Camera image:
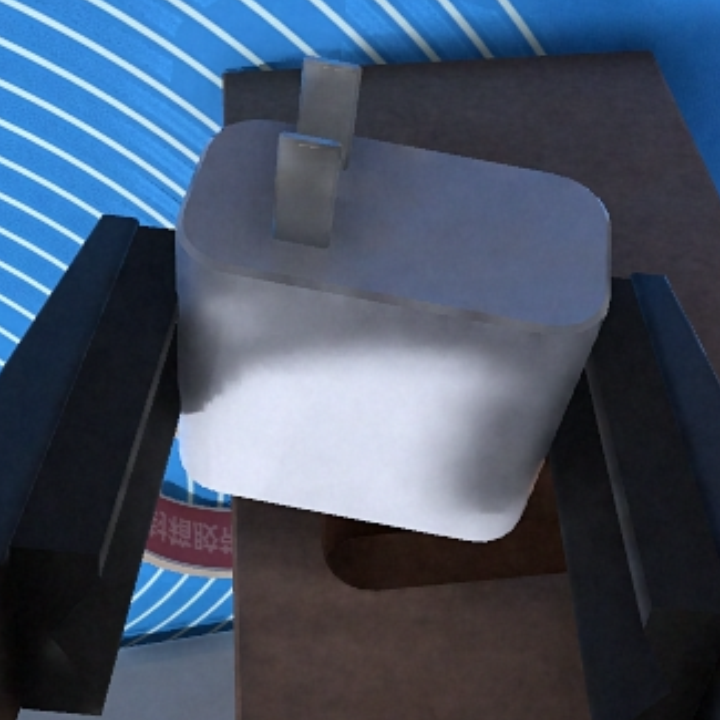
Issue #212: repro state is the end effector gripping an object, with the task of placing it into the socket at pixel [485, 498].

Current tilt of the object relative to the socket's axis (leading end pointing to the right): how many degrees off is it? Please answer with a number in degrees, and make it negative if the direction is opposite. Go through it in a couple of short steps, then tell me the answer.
Leading end at (358, 439)
50 mm back along its center line: (407, 185)
If it were straight, that would be at (358, 176)
The difference has a component of 48.9 px to the right
At about 9.16 px/mm, that's 48.9 / 9.16 = 5.3 mm
Its rear end leans asin(5.3 / 50) = 6° that way, so its leading end points to the left
Answer: -6
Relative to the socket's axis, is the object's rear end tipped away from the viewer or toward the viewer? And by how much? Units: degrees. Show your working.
Leading end at (358, 439)
50 mm back along its center line: (407, 185)
If it were straight, that would be at (358, 176)
The difference has a component of 3.8 px toward the viewer
At about 6.22 px/mm, that's 3.8 / 6.22 = 0.6 mm
Its rear end leans asin(0.6 / 50) = 1° that way, so its leading end points away from the viewer
Answer: Toward, 1 degree
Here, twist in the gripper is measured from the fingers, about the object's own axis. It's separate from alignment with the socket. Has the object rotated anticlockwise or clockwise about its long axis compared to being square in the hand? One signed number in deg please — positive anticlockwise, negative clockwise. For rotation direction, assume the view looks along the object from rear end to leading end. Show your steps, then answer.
Across its leading end, its midline runs from (191, 407) to (525, 471)
Square in the fingers, that would run from (187, 420) to (525, 457)
So it's rolled about 5° clockwise
Answer: -5
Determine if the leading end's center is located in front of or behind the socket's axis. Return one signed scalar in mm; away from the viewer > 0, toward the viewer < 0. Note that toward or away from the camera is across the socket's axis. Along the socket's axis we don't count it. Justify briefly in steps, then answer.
Leading end at (358, 439), socket at (485, 498)
Gap along the axis ≈ 11.0 mm
Pushed straight in, it lands at (358, 482)
Its miss has a component of 4.8 px away from the viewer
Scale that way ≈ 5.88 px/mm
Offset = 4.8 / 5.88 = 0.8 mm
Answer: 0.8
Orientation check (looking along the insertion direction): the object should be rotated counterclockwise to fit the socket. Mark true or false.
True
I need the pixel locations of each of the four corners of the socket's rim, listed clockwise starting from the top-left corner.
(312, 439), (624, 413), (671, 562), (325, 595)
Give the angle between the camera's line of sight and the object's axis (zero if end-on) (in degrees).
34 degrees
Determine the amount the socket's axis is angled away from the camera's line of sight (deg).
32 degrees
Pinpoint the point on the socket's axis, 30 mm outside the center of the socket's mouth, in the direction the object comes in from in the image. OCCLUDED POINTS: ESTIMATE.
(504, 371)
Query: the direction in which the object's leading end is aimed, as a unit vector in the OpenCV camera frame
[-0.12, 0.68, 0.72]
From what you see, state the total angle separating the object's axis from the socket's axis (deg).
6 degrees
